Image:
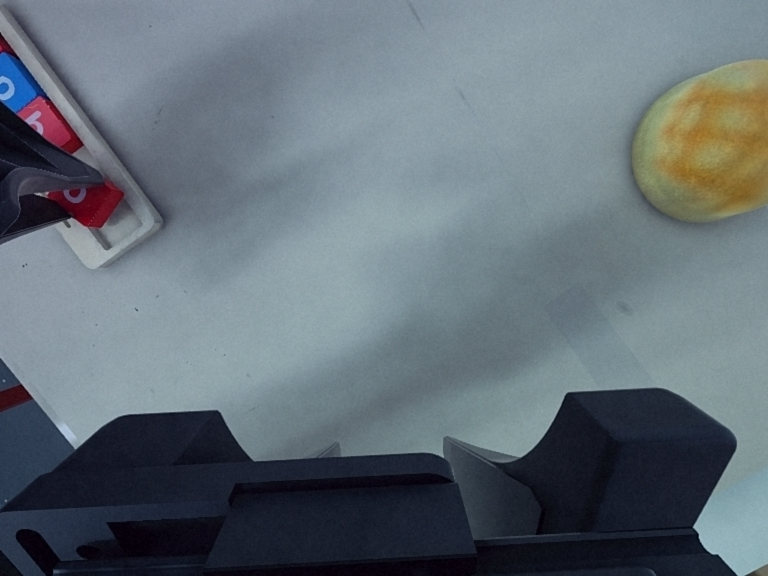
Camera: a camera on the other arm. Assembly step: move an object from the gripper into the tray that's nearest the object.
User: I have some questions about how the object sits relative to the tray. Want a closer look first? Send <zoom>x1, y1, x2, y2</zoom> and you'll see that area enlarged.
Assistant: <zoom>10, 120, 220, 330</zoom>
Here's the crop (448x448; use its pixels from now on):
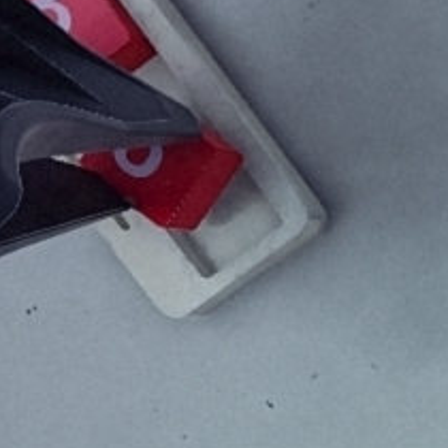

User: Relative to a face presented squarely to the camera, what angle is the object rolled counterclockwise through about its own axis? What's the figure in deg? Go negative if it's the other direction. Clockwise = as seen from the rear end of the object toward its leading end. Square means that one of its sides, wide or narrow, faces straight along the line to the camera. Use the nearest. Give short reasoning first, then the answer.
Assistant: Across its leading end, its midline runs from [151, 202] to [205, 124]
Square to the camera, that would run from [174, 213] to [182, 114]
So it's rolled about 28° clockwise
Answer: -28

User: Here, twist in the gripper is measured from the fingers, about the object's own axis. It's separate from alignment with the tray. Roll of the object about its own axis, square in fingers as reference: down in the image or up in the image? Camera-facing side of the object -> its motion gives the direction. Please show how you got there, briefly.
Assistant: Across its leading end, its midline runs from [151, 202] to [205, 124]
Square in the fingers, that would run from [144, 196] to [211, 130]
So it's rolled about 10° up in the image
Answer: up

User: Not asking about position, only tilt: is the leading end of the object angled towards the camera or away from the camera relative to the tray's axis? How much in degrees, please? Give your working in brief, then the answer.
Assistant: Leading end at [178, 164]
10 mm back along its center line: [144, 157]
If it were straight, that would be at [143, 156]
The difference has a component of 0.1 px towards the camera
At about 3.38 px/mm, that's 0.1 / 3.38 = 0.0 mm
Its rear end leans asin(0.0 / 10) = 0° that way
Answer: 0 degrees

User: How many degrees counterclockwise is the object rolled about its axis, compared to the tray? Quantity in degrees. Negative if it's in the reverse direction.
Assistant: +17

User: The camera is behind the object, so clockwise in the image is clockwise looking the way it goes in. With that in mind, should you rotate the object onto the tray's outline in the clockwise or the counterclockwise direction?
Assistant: Rotate it in the clockwise direction.

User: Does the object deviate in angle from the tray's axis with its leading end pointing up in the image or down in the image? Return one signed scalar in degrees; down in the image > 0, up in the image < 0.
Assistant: 0

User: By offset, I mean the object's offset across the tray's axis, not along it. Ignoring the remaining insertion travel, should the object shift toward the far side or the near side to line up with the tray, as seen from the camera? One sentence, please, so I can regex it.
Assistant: It should shift toward the far side.

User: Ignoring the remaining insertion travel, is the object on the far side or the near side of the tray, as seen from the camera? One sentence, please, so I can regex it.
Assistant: It is on the near side.

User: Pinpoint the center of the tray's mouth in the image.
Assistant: [176, 161]

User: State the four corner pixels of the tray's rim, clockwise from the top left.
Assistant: [63, 98], [146, 35], [286, 222], [204, 281]

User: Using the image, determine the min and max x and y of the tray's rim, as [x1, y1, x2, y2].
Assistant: [63, 35, 286, 281]

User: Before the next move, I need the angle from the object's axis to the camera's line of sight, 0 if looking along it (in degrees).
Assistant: 46 degrees

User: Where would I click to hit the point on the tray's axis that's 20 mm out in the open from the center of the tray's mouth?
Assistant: [103, 145]

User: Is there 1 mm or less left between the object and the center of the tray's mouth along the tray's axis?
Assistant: yes

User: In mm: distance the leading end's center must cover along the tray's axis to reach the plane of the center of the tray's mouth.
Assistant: 0.6 mm

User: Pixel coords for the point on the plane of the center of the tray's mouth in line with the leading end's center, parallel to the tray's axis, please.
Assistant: [180, 164]

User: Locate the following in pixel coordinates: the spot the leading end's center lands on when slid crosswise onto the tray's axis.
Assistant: [174, 160]
